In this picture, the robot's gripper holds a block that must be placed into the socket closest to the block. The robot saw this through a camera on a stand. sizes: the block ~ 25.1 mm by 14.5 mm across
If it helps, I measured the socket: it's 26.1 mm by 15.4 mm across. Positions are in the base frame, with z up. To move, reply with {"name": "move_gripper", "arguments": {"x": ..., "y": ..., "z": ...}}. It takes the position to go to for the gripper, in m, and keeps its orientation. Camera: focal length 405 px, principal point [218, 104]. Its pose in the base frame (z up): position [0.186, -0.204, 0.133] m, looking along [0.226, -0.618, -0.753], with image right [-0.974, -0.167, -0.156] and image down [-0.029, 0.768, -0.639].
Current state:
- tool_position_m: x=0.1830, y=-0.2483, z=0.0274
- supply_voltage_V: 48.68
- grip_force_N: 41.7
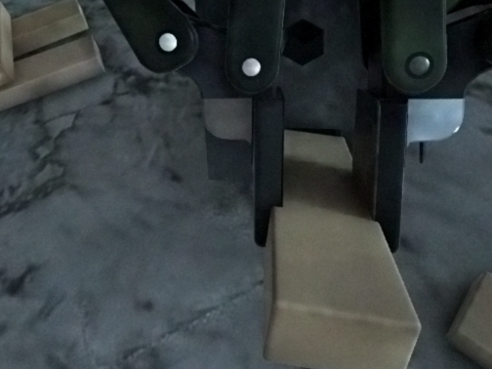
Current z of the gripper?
0.0274 m

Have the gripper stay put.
{"name": "move_gripper", "arguments": {"x": 0.1830, "y": -0.2483, "z": 0.0274}}

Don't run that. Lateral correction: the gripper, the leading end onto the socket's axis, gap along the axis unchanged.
{"name": "move_gripper", "arguments": {"x": 0.1837, "y": -0.2483, "z": 0.0273}}
